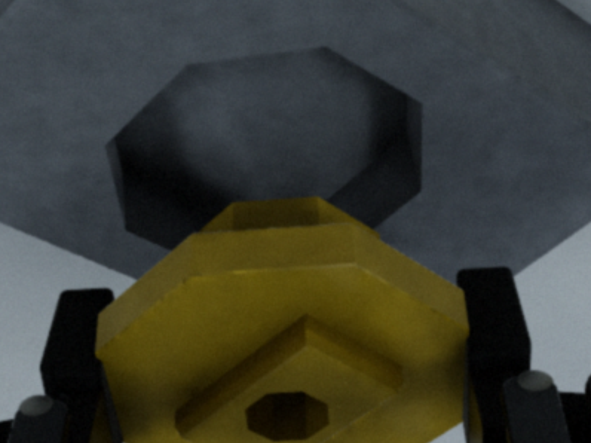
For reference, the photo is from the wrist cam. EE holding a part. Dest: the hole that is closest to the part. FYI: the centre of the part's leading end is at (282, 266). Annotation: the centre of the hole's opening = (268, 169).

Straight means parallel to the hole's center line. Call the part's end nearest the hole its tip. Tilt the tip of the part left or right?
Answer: Left

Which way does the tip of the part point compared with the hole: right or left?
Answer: Right

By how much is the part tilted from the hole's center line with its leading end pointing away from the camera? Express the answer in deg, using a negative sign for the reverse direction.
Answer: 4

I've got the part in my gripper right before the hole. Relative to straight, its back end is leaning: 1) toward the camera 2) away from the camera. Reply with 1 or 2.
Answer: 1

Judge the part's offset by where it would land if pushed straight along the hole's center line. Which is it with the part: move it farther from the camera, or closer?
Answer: Move it closer to the camera, 2.5 mm.

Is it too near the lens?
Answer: No
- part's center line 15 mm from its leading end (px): (285, 348)
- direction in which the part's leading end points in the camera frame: [-0.02, -0.75, 0.66]
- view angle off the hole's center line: 48 degrees
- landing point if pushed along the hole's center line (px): (269, 180)
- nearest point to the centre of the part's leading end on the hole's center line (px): (281, 255)
